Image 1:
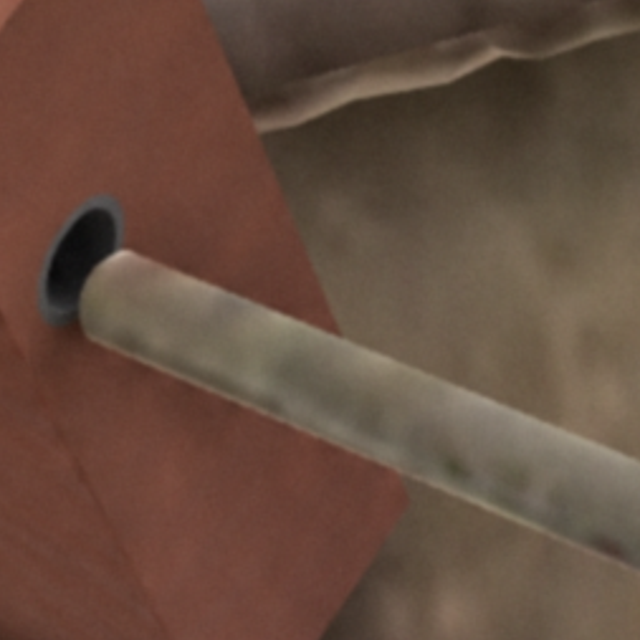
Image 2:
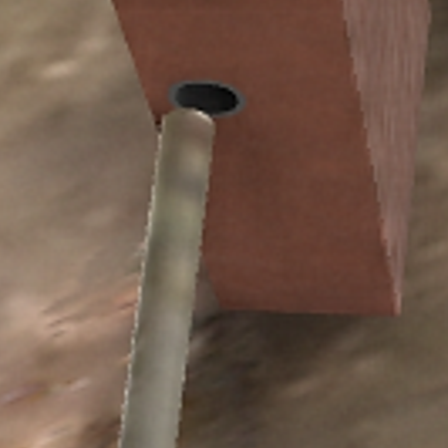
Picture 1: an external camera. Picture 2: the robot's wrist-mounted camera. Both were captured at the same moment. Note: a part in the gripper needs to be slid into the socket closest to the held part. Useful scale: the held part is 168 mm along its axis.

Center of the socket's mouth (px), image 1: (81, 260)
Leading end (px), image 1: (101, 291)
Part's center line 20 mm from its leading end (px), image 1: (384, 417)
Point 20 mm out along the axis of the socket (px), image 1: (364, 386)
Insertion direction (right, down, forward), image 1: [-0.78, -0.34, 0.53]
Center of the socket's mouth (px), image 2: (206, 98)
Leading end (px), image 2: (189, 118)
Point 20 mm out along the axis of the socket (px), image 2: (183, 271)
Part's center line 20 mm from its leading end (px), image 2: (163, 290)
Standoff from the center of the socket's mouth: 2.6 mm
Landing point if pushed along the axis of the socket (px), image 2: (192, 96)
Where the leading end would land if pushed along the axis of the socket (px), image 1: (65, 275)
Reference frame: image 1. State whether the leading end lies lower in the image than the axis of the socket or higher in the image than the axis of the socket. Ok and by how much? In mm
Lower, 1.2 mm
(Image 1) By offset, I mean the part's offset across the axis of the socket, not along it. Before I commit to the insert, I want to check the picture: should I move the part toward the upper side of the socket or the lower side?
Move it toward the upper side in the picture.
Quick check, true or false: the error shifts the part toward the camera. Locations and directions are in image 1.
True
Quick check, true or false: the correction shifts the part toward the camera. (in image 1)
False
